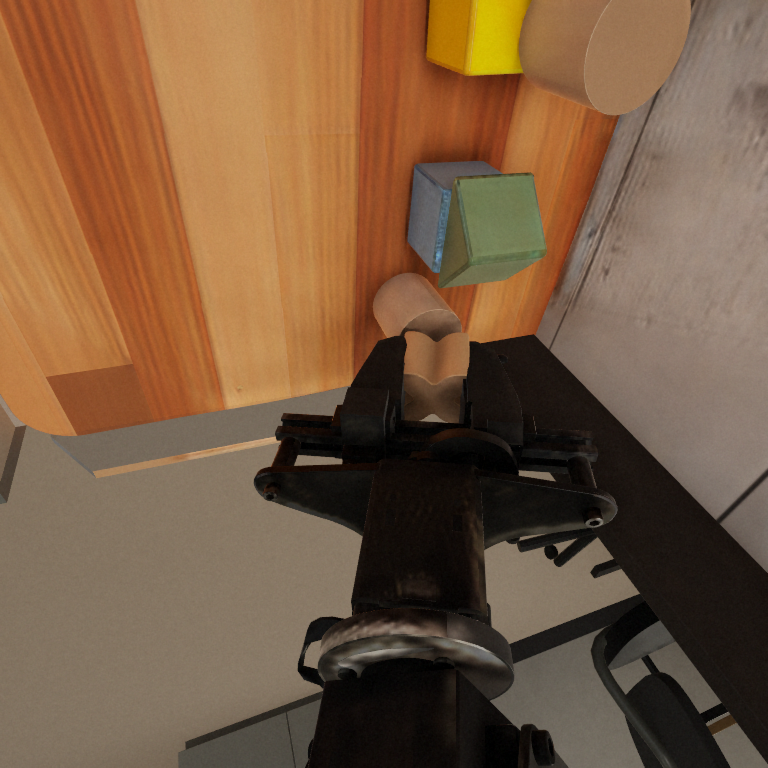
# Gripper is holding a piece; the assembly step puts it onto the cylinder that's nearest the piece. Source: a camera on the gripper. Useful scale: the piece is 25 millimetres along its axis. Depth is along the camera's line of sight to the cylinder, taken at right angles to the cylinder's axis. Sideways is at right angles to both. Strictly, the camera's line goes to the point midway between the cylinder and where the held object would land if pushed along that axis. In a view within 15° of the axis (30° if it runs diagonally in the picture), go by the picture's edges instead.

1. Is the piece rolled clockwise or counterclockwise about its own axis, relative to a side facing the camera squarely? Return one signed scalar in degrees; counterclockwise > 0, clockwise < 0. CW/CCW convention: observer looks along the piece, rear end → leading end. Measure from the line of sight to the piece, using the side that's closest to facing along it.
2

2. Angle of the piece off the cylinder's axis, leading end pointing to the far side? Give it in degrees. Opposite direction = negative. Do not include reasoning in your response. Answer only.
14

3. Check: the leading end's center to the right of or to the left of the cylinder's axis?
left

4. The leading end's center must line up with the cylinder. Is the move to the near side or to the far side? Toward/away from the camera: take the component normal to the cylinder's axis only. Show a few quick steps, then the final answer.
Leading end at (436, 356), cylinder at (429, 340)
Gap along the axis ≈ 7.7 mm
Pushed straight on, it lands at (428, 345)
Its miss has a component of 3.6 px to the far side
Scale that way ≈ 1.76 px/mm
Offset = 3.6 / 1.76 = 2.0 mm
=> near side

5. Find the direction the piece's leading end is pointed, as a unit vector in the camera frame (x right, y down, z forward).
[0.12, -0.66, 0.74]

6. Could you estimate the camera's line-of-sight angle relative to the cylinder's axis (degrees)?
44°

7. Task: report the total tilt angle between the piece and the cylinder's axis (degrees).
26°
